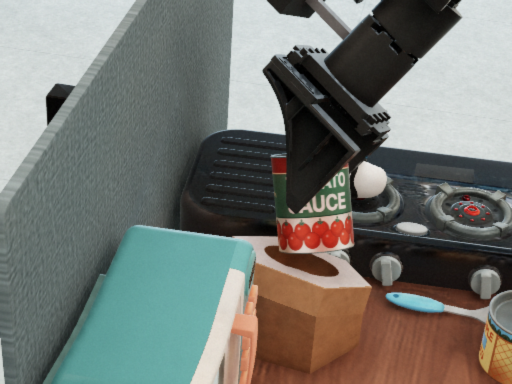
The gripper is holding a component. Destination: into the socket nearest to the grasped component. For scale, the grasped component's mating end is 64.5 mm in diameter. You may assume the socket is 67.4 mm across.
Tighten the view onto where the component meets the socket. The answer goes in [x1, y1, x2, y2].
[220, 150, 400, 330]
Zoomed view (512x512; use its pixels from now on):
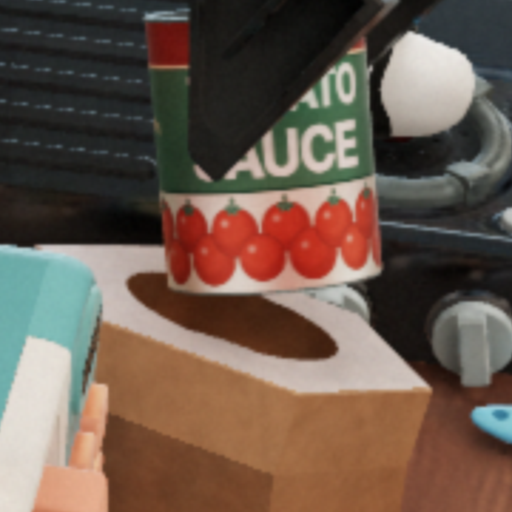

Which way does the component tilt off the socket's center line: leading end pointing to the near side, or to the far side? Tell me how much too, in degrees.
Near side, 5.9°

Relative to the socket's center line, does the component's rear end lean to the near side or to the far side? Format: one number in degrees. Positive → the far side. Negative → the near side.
5.9

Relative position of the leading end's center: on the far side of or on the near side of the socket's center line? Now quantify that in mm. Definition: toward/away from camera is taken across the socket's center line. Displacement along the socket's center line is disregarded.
Unclear from this view: somewhere between 9.0 mm to the near side and 6.0 mm to the far side. A closer look or another angle would help.

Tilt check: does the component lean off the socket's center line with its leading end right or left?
Right

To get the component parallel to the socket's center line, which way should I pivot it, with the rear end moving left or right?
Right

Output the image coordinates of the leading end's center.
x=275, y=279

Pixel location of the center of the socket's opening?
x=232, y=315

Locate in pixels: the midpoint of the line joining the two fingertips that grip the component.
x=231, y=153

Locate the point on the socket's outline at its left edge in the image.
x=126, y=279

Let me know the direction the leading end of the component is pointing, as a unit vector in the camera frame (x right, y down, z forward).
[0.08, 0.99, 0.08]

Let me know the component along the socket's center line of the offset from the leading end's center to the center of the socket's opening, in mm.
15.4 mm

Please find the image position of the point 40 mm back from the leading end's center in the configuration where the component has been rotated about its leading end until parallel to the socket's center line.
x=316, y=156

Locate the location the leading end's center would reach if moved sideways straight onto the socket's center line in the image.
x=247, y=268

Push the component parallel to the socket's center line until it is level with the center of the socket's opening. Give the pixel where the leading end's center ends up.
x=259, y=326
